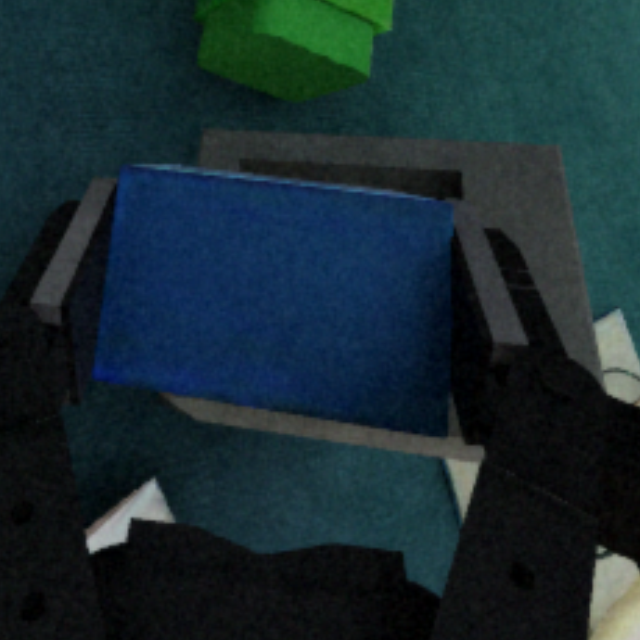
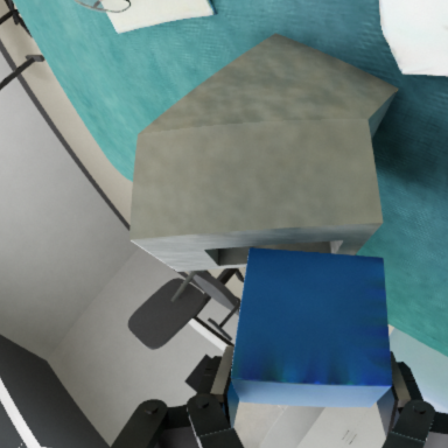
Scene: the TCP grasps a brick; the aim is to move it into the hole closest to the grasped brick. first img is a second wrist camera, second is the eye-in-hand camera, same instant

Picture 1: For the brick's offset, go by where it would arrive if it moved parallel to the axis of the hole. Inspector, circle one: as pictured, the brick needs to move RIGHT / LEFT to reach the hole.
Right

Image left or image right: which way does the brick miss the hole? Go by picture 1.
Image left

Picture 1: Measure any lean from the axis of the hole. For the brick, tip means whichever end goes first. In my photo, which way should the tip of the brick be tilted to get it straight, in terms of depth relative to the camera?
Toward the camera

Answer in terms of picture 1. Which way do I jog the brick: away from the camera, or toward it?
away

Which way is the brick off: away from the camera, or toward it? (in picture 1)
toward

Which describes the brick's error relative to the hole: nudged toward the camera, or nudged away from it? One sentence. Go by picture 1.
It's nudged toward the camera.

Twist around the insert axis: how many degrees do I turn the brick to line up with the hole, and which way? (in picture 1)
2°, counterclockwise
